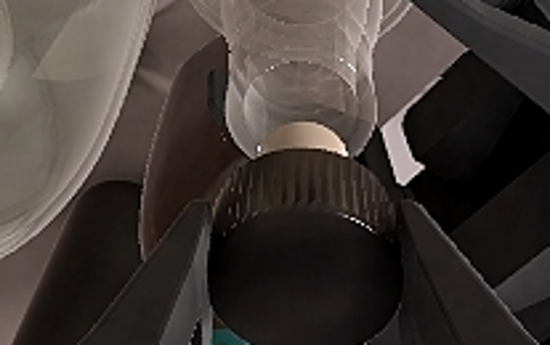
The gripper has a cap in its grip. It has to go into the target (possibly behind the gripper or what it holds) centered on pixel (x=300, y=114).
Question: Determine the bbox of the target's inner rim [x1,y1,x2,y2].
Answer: [242, 63, 358, 162]
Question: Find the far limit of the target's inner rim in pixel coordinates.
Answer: (300, 162)
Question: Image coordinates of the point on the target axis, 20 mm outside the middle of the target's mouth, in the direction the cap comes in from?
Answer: (300, 185)
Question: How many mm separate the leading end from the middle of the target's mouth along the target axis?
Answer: 14.7 mm
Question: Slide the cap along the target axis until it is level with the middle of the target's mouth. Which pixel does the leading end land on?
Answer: (302, 105)
